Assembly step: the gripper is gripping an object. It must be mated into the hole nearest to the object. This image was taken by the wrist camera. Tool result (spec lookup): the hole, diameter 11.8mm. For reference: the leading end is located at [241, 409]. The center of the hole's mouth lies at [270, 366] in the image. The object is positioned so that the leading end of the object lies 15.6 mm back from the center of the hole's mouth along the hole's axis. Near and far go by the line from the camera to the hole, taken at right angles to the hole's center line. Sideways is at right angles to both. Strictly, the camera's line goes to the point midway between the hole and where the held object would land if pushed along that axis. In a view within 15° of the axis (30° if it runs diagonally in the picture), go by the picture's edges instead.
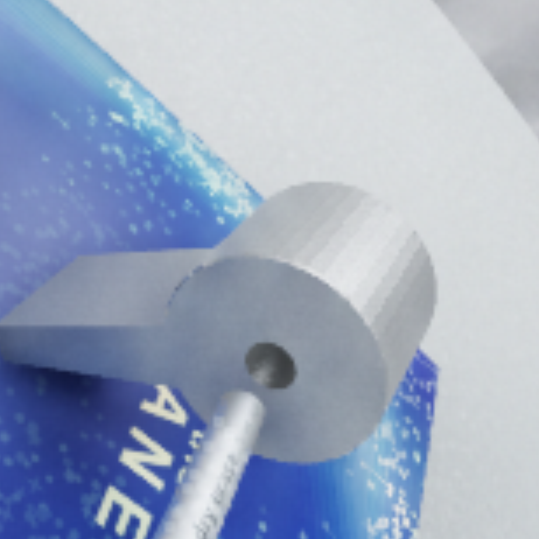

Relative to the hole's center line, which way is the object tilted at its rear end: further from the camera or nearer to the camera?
Nearer

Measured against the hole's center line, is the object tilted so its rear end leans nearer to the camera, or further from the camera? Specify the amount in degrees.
8 deg nearer

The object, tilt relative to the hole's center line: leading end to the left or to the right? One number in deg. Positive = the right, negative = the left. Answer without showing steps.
-7

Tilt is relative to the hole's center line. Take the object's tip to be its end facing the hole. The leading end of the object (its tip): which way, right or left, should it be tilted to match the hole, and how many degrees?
Right, 7°

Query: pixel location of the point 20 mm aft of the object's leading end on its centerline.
[216, 467]

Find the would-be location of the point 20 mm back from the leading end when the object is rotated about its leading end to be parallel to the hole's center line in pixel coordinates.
[198, 468]

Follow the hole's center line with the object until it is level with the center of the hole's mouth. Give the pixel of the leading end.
[271, 369]
